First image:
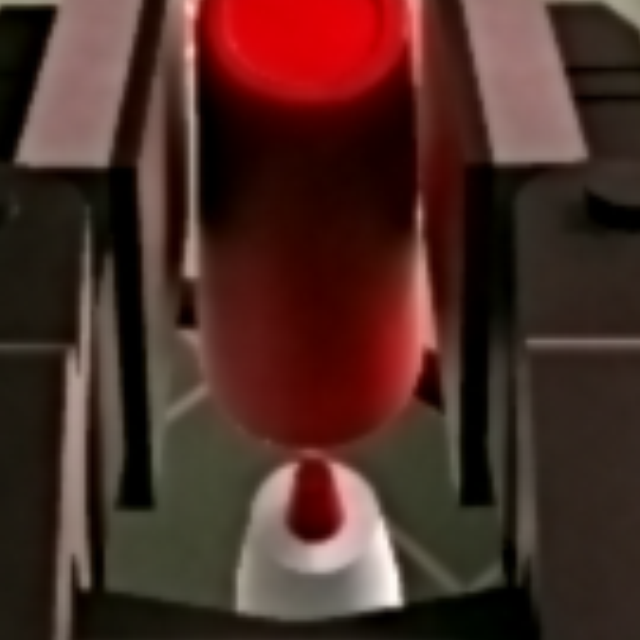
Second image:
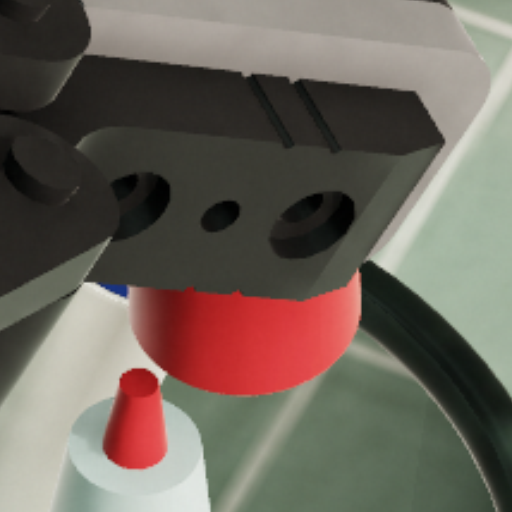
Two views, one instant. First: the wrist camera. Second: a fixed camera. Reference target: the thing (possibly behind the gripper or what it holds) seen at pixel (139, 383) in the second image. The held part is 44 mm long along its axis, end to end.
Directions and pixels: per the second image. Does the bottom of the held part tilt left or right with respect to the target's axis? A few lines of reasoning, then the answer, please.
Bottom at [244, 307]
10 mm back along its center line: [243, 218]
If it were straight, that would be at [252, 215]
The difference has a component of 8.3 px left
At about 13.77 px/mm, that's 8.3 / 13.77 = 0.6 mm
Its top leans asin(0.6 / 10) = 3° that way, so its bottom points right
Answer: right
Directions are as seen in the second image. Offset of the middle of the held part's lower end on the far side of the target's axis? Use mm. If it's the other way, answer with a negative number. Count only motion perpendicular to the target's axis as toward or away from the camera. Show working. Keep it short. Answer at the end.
The second image: bottom at [244, 307], target at [139, 383]
The first image: bottom at [310, 348], target at [314, 474]
Let g be the gap along the axis, d the offset away from the second image's camera, and s the offset to the right in the second image
s ≈ 7.3 mm
In the second image it looks 6.1 mm out along the axis: 0.66 g + 0.75 d - 0.01 s = 6.1
In the first image it looks 0.0 mm across the axis (right is positive): -0.89 d + 0.46 s = 0.0
Solving: g = 5.1 mm, d = 3.8 mm
Answer: 3.8
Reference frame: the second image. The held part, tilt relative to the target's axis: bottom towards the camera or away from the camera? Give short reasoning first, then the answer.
Bottom at [244, 307]
10 mm back along its center line: [243, 218]
If it were straight, that would be at [252, 215]
The difference has a component of 3.7 px towards the camera
At about 10.06 px/mm, that's 3.7 / 10.06 = 0.4 mm
Its top leans asin(0.4 / 10) = 2° that way, so its bottom points away from the camera
Answer: away
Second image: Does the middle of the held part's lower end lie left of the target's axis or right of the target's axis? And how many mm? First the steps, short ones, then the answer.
Bottom at [244, 307], target at [139, 383]
Gap along the axis ≈ 5.1 mm
Pushed straight on, it lands at [240, 353]
Its miss has a component of 98.8 px right
Scale that way ≈ 13.5 px/mm
Offset = 98.8 / 13.5 = 7.3 mm
Answer: right, 7.3 mm
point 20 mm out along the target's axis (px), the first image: [309, 338]
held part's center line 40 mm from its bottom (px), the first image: [303, 54]
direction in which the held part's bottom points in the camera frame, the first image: [-0.02, 0.66, 0.75]
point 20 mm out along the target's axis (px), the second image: [151, 198]
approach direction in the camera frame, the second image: [-0.03, 0.66, 0.75]
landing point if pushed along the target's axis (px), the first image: [311, 382]
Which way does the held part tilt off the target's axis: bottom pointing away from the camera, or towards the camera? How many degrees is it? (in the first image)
away, 4°
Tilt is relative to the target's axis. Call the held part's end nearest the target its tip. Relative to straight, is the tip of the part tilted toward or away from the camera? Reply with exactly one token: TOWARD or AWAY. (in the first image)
AWAY
